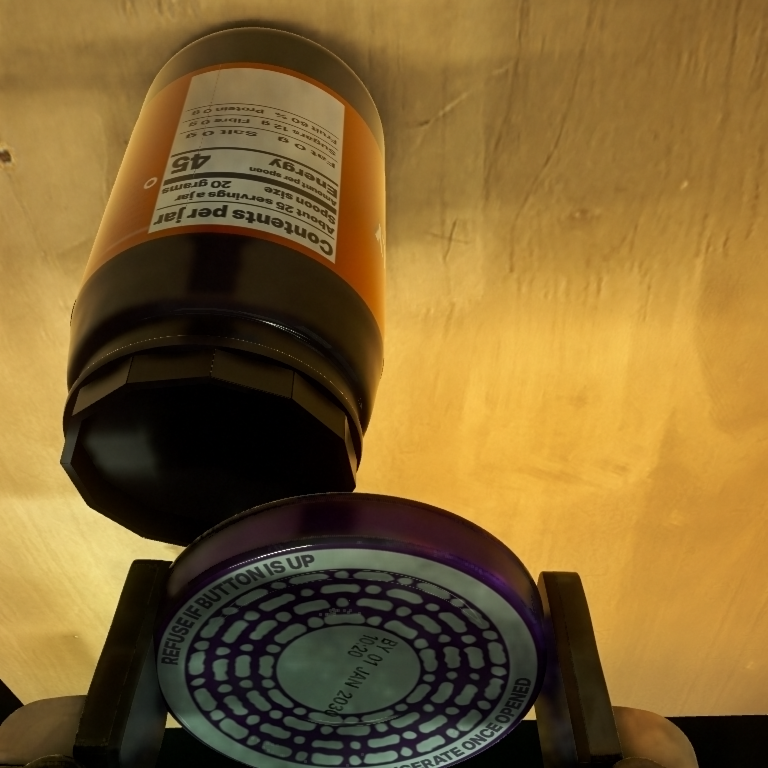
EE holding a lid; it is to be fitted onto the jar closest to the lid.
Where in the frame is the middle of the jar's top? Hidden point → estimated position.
(210, 475)
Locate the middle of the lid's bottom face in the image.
(349, 631)
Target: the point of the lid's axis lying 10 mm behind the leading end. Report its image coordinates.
(348, 681)
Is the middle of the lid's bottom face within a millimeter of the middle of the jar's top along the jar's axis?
no
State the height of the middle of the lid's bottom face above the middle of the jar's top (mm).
36.5
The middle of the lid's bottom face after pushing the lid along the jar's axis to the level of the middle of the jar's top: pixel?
(354, 463)
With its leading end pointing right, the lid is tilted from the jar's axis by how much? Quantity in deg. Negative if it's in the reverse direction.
1
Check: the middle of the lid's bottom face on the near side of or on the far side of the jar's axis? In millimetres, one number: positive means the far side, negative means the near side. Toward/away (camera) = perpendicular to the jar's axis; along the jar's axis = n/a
-8.0
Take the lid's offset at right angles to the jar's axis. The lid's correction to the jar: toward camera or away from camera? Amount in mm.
Away from camera, 8.0 mm.
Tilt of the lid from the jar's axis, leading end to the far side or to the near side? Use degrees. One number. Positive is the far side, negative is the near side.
11
